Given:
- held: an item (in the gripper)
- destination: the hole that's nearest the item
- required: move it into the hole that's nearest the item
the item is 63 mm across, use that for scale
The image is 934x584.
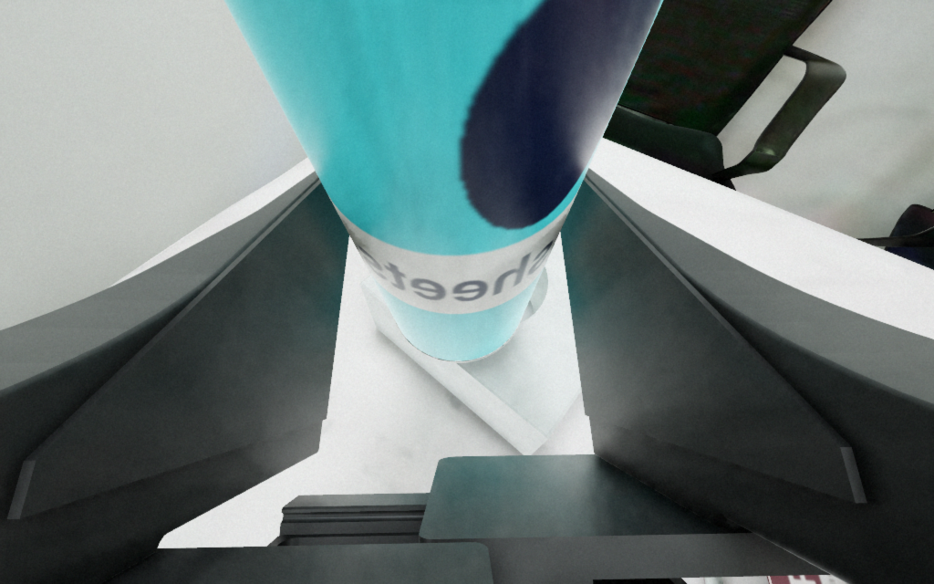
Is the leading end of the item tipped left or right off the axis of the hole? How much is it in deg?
1° right
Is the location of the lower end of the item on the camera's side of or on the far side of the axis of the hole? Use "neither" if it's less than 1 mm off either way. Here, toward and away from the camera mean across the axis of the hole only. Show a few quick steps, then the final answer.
Leading end at (458, 297), hole at (487, 275)
Gap along the axis ≈ 10.1 mm
Pushed straight in, it lands at (458, 307)
Its miss has a component of 34.8 px towards the camera
Scale that way ≈ 1.64 px/mm
Offset = 34.8 / 1.64 = 21.2 mm
Answer: camera's side
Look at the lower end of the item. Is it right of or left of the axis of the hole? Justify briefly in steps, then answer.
Leading end at (458, 297), hole at (487, 275)
Gap along the axis ≈ 10.1 mm
Pushed straight in, it lands at (458, 307)
Its miss has a component of 26.8 px left
Scale that way ≈ 1.95 px/mm
Offset = 26.8 / 1.95 = 13.7 mm
Answer: left
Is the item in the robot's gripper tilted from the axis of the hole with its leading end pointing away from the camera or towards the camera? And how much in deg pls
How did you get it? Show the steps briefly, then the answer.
If it were straight, the item would be seen about 32° from end-on
It's seen about 22° from end-on
Its rear end leans 32 - 22 = 10° towards the camera, so its leading end points away from the camera
Answer: 10° away
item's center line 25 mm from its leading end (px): (457, 274)
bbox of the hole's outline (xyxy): [427, 229, 547, 329]
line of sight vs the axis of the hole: 35°
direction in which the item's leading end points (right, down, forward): [-0.01, 0.39, 0.92]
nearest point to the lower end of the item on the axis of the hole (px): (489, 263)
